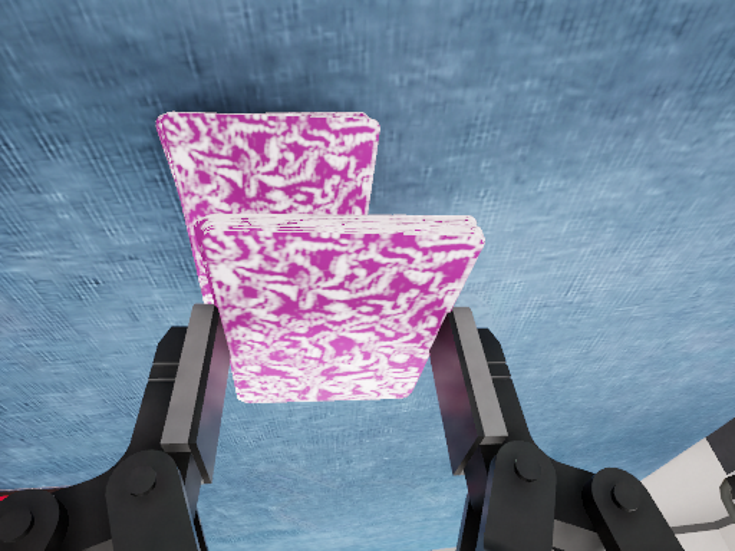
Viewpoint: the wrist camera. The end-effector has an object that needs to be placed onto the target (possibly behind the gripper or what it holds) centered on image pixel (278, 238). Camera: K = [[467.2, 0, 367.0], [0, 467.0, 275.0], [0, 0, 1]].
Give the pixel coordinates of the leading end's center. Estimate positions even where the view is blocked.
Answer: (335, 323)

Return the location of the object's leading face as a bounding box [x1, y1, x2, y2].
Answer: [194, 209, 482, 390]

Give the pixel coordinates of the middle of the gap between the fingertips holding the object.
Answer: (334, 333)

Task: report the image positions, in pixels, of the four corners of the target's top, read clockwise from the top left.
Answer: (154, 113), (379, 120), (353, 314), (210, 318)

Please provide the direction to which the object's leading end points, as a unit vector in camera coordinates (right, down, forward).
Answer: [-0.08, -0.80, 0.59]

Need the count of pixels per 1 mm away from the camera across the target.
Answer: 2.1

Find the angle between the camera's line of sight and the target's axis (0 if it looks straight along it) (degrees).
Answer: 45.5 deg

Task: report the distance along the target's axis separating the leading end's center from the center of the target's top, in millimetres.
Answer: 38.5 mm

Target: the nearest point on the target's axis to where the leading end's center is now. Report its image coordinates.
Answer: (276, 336)

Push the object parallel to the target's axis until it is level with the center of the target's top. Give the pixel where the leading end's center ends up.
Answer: (328, 226)

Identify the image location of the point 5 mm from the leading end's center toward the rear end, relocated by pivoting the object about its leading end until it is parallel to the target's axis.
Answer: (336, 338)

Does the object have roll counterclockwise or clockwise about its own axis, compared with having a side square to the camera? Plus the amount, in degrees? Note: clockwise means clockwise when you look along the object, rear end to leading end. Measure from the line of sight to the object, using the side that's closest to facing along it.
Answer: Clockwise, 3.8 deg

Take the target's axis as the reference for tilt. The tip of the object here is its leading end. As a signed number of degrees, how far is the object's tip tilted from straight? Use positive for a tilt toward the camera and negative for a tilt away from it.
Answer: +3.7°

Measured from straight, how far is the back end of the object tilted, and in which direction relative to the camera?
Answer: 3.7°, away from the camera

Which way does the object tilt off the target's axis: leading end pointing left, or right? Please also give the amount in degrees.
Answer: Right, 1.0 deg

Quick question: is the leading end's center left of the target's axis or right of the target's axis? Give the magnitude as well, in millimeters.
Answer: Right, 16.4 mm

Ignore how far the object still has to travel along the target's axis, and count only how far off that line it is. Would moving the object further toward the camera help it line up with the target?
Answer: No

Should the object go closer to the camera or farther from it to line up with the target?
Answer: Farther

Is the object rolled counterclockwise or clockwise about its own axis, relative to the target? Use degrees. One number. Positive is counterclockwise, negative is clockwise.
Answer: +0.4
